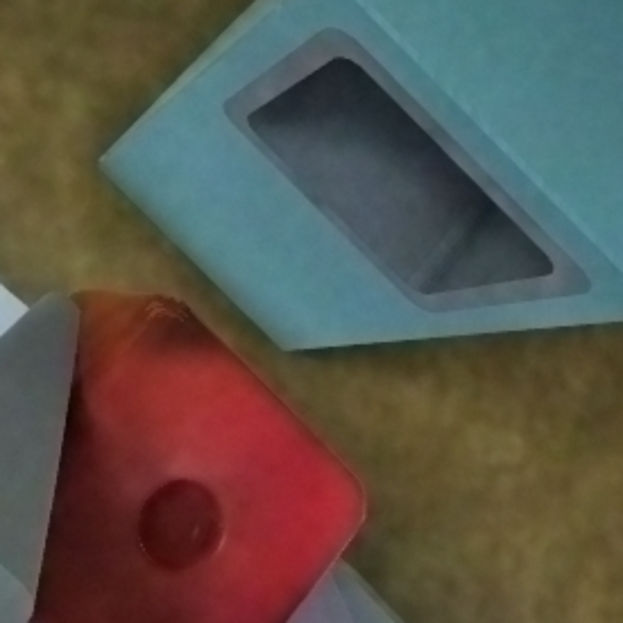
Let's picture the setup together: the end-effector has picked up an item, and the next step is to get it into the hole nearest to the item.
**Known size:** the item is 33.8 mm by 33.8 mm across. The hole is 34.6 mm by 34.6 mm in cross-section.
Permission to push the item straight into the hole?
Not yet. Roll the item 9° anticlockwise, as seen from its rear end. Then guide it straight in.
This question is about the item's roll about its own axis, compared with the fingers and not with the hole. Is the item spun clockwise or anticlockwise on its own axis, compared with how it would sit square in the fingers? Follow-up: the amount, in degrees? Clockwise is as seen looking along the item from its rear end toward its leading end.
5° clockwise
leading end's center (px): (219, 380)
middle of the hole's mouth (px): (385, 188)
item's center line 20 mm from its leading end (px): (106, 516)
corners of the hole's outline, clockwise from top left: (241, 119), (345, 50), (564, 272), (417, 296)
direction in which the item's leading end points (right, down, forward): [0.65, -0.71, 0.28]
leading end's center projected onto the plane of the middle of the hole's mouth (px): (386, 188)
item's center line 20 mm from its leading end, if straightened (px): (104, 514)
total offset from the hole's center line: 0.0 mm
